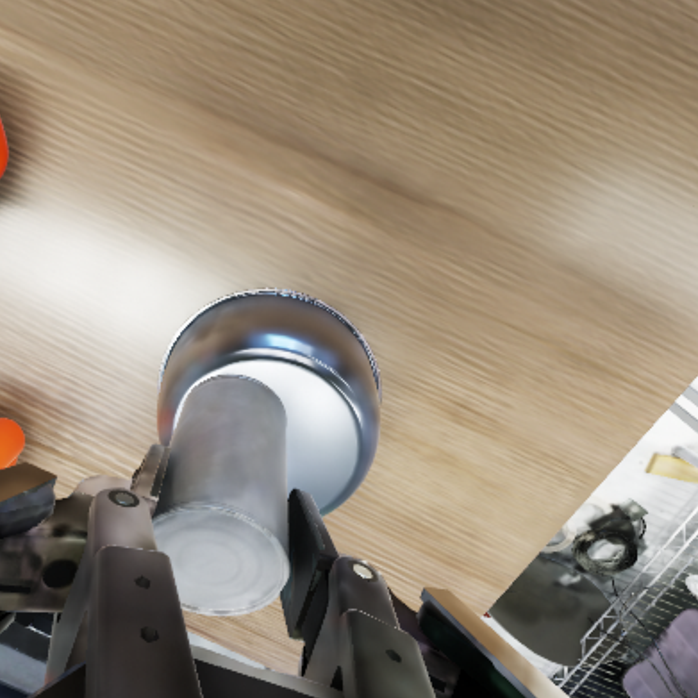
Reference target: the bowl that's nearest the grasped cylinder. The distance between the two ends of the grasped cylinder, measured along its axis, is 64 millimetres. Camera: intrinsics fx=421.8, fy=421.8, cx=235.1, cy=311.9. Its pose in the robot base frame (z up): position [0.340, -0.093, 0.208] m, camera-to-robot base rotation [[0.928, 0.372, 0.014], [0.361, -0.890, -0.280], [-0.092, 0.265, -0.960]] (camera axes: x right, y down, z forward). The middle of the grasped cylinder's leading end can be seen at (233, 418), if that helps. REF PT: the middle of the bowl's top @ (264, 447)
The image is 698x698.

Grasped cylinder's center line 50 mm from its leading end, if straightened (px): (217, 505)
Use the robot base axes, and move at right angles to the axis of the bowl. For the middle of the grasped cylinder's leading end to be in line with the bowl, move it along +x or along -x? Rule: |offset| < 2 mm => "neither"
+x
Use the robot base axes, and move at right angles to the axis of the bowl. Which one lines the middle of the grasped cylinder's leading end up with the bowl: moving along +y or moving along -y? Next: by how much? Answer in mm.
-y, 11 mm
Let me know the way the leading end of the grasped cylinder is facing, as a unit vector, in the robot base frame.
[-0.04, 0.13, -0.99]
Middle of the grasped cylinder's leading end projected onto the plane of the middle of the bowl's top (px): (235, 411)
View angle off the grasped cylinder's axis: 38°
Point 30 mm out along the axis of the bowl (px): (262, 495)
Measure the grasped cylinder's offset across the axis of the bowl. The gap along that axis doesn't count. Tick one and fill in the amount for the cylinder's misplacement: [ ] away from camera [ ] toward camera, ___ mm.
Toward camera, 15 mm
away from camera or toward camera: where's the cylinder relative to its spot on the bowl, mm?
toward camera, 15 mm
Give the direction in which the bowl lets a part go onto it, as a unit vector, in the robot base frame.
[0.00, 0.00, -1.00]
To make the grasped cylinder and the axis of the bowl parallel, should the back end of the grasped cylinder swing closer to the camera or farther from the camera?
Closer
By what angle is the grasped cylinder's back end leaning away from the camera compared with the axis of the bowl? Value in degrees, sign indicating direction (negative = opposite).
8
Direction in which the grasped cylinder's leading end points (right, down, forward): [0.10, -0.40, 0.91]
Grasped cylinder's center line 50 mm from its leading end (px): (216, 523)
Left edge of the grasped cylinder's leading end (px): (181, 412)
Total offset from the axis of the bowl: 21 mm
